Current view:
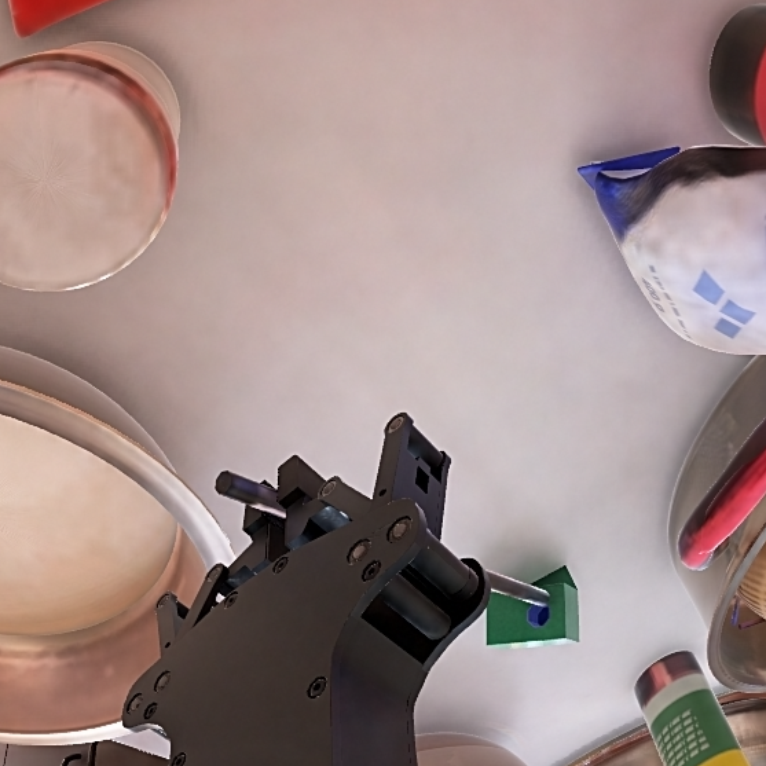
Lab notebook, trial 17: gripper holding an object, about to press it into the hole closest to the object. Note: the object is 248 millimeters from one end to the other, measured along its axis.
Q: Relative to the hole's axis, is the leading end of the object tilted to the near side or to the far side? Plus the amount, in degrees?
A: 0°
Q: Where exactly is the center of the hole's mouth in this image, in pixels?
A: (538, 614)
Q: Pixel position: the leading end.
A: (543, 598)
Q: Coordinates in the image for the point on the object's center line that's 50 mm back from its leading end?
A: (510, 587)
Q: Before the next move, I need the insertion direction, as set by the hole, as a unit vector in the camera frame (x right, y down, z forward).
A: [0.63, 0.40, 0.66]
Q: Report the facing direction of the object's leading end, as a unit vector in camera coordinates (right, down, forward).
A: [0.64, 0.37, 0.67]
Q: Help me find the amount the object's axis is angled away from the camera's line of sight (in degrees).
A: 20°
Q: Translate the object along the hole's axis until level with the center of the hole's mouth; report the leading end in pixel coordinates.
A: (543, 598)
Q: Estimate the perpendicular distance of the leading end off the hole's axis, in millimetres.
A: 8.8 mm
